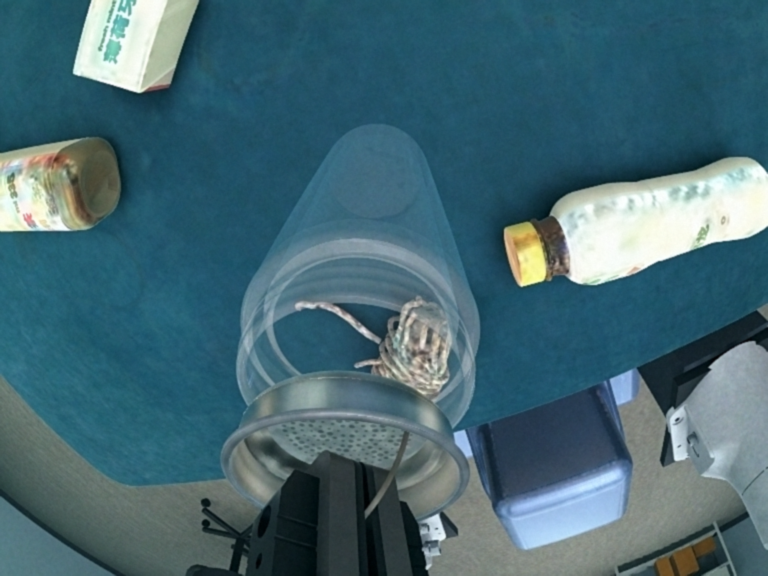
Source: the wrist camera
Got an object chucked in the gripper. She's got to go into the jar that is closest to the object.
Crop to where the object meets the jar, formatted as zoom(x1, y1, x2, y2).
zoom(180, 180, 550, 550)
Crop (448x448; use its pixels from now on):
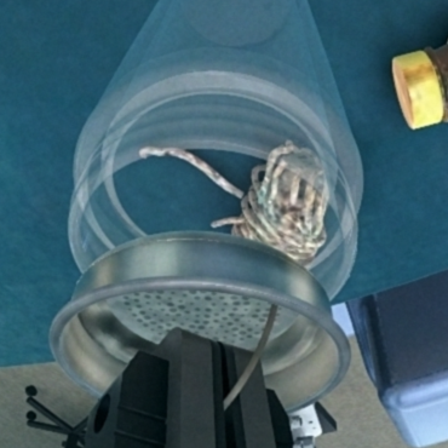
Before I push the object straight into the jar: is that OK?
No. Shift the object 0.3 cm nearer to the camera. Then push it straight in.
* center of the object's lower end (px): (202, 303)
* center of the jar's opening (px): (209, 261)
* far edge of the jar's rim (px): (202, 335)
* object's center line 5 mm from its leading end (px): (201, 324)
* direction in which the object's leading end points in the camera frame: [-0.01, -0.56, 0.83]
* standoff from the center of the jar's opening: 0.8 cm
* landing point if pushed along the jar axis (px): (205, 271)
